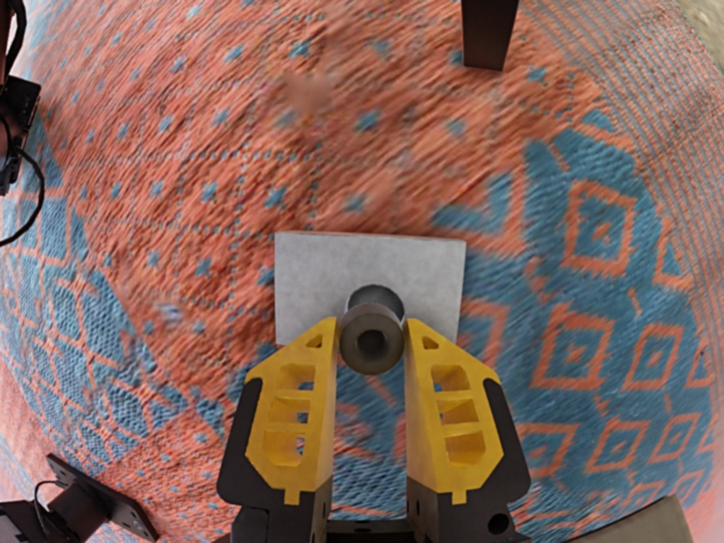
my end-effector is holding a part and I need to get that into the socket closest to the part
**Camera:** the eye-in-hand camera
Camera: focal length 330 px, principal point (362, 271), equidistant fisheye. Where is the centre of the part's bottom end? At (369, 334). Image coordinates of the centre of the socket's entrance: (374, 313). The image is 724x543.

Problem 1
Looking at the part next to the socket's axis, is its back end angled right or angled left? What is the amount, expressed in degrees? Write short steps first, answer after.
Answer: Leading end at (369, 334)
10 mm back along its center line: (371, 342)
If it were straight, that would be at (366, 344)
The difference has a component of 4.8 px right
At about 2.81 px/mm, that's 4.8 / 2.81 = 1.7 mm
Its back end leans asin(1.7 / 10) = 10° that way, so its leading end points left
Answer: right, 10°
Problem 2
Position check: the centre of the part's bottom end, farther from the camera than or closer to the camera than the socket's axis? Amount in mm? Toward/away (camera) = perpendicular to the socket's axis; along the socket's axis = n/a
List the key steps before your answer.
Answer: Leading end at (369, 334), socket at (374, 313)
Gap along the axis ≈ 17.9 mm
Pushed straight in, it lands at (373, 320)
Its miss has a component of 6.4 px farther from the camera
Scale that way ≈ 2.18 px/mm
Offset = 6.4 / 2.18 = 2.9 mm
Answer: farther, 2.9 mm
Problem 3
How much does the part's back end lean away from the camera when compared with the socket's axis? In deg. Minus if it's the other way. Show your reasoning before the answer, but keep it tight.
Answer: Leading end at (369, 334)
10 mm back along its center line: (371, 342)
If it were straight, that would be at (366, 344)
The difference has a component of 2.7 px closer to the camera
At about 2.58 px/mm, that's 2.7 / 2.58 = 1.0 mm
Its back end leans asin(1.0 / 10) = 6° that way, so its leading end points farther from the camera
Answer: -6
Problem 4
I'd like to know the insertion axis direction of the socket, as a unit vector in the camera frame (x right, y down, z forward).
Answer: [0.13, -0.16, 0.98]
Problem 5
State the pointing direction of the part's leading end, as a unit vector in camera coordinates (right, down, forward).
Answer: [-0.06, -0.11, 0.99]
